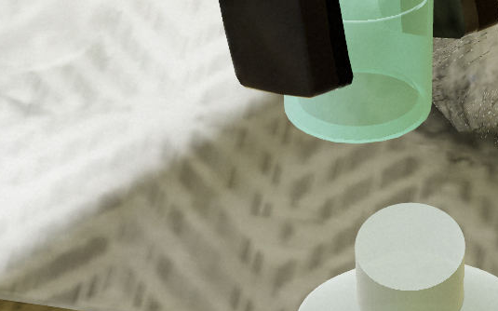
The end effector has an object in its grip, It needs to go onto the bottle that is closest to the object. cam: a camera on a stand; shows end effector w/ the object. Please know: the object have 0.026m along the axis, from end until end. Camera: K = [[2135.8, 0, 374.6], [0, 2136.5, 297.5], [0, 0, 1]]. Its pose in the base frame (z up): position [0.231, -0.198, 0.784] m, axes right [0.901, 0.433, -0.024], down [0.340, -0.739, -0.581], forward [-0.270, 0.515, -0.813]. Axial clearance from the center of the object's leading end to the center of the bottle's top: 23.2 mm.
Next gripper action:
Tilt the object's rear end 19 degrees towards the camera, pivoting on its lower end. Shift the object 7.4 mm right and 9.5 mm towards the camera. Then guide it straight on.

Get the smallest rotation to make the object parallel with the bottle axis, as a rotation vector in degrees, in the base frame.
[17, 7, 0]

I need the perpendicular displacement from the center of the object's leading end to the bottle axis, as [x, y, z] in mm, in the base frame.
[10.9, -5.1, 0.0]

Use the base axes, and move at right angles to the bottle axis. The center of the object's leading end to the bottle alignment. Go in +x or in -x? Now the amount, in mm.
10.9 mm +x

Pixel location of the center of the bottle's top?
(409, 245)

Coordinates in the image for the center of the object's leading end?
(357, 106)

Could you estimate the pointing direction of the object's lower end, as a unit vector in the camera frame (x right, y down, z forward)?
[0.00, 0.81, 0.59]

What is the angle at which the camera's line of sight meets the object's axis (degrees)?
59

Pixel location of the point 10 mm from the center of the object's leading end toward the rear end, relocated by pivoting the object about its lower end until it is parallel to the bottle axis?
(355, 62)

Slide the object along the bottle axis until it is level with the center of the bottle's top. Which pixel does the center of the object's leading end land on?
(362, 200)

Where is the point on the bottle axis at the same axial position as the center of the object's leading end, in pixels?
(408, 153)
